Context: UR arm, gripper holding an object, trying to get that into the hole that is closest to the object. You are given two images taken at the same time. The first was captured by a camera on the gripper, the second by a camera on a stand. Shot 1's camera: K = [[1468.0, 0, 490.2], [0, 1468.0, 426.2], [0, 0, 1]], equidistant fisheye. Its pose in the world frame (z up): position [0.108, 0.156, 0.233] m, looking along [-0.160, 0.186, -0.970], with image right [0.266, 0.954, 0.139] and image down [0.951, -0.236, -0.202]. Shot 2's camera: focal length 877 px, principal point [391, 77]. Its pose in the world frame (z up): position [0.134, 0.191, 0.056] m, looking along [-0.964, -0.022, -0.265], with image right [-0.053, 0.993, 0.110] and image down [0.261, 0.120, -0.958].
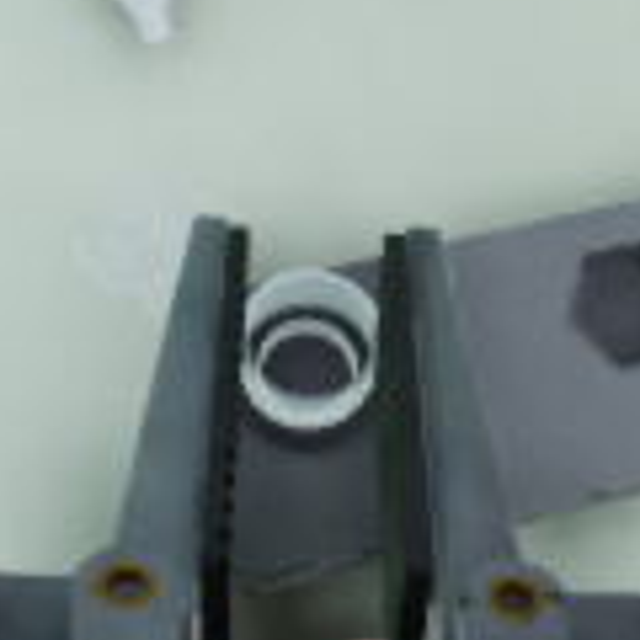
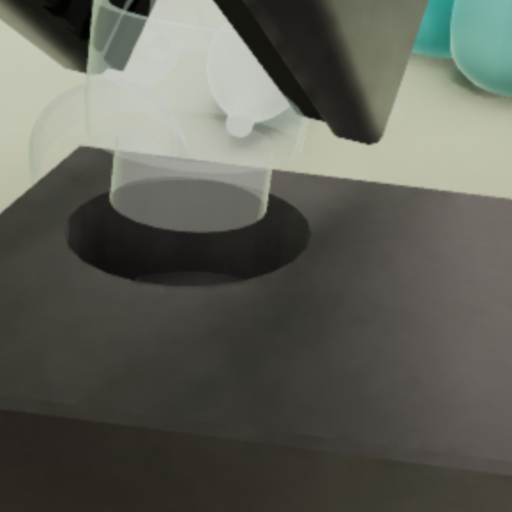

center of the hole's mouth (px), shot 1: [306, 380]
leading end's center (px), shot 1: [305, 378]
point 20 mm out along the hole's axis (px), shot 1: [309, 346]
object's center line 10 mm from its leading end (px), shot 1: [308, 355]
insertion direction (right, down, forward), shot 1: [-0.14, 0.20, 0.97]
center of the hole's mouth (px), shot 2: [191, 226]
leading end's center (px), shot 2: [189, 202]
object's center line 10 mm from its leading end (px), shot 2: [201, 98]
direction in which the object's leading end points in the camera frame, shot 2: [-0.15, 0.97, 0.19]
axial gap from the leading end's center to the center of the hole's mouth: 2.5 mm
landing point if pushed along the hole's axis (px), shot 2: [188, 226]
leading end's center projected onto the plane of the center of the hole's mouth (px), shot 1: [305, 381]
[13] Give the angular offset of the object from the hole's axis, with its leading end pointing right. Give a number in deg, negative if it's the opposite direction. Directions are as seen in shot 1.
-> -1
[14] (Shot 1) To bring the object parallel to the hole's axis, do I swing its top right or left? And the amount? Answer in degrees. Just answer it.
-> left, 1°
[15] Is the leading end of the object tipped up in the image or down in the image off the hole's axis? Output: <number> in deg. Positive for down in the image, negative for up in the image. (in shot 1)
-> +5
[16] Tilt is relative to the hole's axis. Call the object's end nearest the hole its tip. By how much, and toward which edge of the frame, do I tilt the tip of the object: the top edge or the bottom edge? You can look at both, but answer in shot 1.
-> 5° toward the top edge
